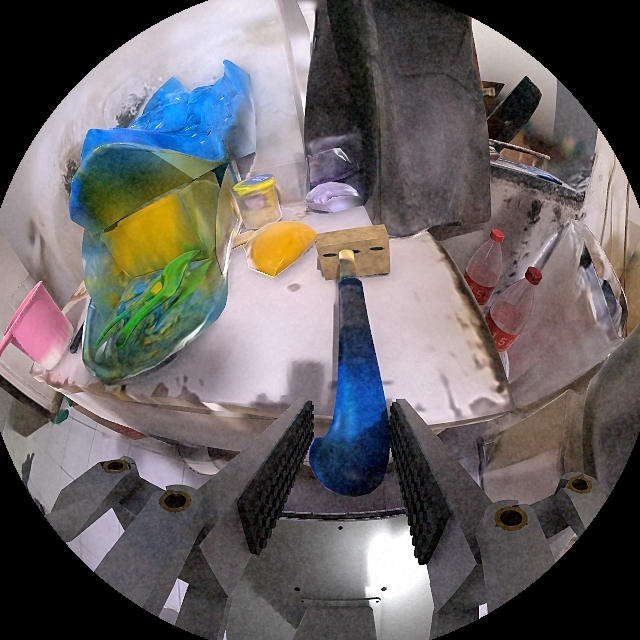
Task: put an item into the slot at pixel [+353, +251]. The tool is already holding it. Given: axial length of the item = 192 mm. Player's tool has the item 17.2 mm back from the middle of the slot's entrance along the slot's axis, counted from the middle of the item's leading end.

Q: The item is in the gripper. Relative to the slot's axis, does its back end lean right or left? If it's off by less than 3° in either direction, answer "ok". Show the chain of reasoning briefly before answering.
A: Leading end at [346, 249]
50 mm back along its center line: [349, 282]
If it were straight, that would be at [348, 285]
The difference has a component of 1.1 px right
At about 1.31 px/mm, that's 1.1 / 1.31 = 0.8 mm
Its back end leans asin(0.8 / 50) = 1° that way, so its leading end points left
Answer: ok
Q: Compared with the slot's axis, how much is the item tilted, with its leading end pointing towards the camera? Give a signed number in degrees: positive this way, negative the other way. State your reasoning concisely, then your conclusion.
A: Leading end at [346, 249]
50 mm back along its center line: [349, 282]
If it were straight, that would be at [348, 285]
The difference has a component of 2.7 px closer to the camera
At about 0.97 px/mm, that's 2.7 / 0.97 = 2.8 mm
Its back end leans asin(2.8 / 50) = 3° that way, so its leading end points farther from the camera
Answer: -3
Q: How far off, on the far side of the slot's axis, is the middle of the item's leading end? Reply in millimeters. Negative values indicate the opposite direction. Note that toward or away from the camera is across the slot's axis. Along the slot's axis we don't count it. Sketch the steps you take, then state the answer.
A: Leading end at [346, 249], slot at [353, 251]
Gap along the axis ≈ 17.2 mm
Pushed straight in, it lands at [345, 240]
Its miss has a component of 11.9 px closer to the camera
Scale that way ≈ 0.83 px/mm
Offset = 11.9 / 0.83 = 14.3 mm
Answer: -14.3
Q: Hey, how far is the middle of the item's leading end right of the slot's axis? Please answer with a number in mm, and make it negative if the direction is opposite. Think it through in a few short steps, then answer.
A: Leading end at [346, 249], slot at [353, 251]
Gap along the axis ≈ 17.2 mm
Pushed straight in, it lands at [345, 240]
Its miss has a component of 6.8 px left
Scale that way ≈ 1.0 px/mm
Offset = 6.8 / 1.0 = 6.8 mm
Answer: -6.8
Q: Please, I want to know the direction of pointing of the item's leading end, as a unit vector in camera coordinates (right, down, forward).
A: [0.04, -0.73, 0.68]
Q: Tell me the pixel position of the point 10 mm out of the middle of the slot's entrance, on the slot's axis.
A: [353, 257]
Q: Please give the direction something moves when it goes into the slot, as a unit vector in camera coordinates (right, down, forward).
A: [0.05, -0.77, 0.64]
